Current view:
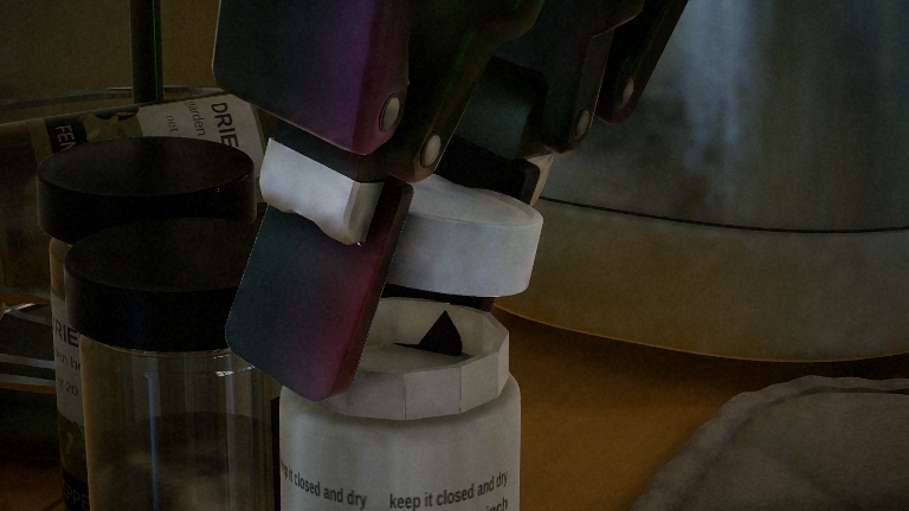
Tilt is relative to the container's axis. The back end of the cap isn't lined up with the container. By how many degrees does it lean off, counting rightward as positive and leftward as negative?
+12°
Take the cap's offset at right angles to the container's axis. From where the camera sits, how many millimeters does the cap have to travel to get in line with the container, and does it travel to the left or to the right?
0.7 mm, to the left
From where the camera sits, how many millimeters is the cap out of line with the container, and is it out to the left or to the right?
0.7 mm, to the right
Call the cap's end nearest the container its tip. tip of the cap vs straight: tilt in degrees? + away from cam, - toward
-7°
